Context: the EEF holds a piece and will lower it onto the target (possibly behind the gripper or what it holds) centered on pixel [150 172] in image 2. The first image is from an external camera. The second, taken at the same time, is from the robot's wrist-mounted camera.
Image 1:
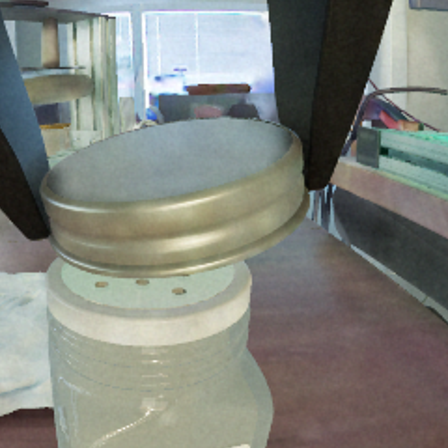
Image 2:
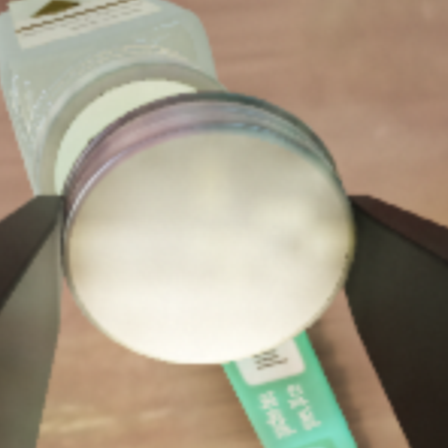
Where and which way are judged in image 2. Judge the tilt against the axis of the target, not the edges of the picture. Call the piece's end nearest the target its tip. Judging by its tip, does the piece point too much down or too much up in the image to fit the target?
up

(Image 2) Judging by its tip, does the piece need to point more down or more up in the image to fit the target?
down

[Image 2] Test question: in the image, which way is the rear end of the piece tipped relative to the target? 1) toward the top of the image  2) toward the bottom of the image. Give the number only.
2

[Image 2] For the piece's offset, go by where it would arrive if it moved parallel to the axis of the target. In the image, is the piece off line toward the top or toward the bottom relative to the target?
Toward the bottom

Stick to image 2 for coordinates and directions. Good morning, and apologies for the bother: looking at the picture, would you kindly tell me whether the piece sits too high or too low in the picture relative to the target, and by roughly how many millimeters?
Too low, by 3.7 mm

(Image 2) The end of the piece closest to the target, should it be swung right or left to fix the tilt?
It should be swung left.

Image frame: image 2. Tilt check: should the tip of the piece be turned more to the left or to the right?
left

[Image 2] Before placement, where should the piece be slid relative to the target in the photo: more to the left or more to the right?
It should be slid more to the left.
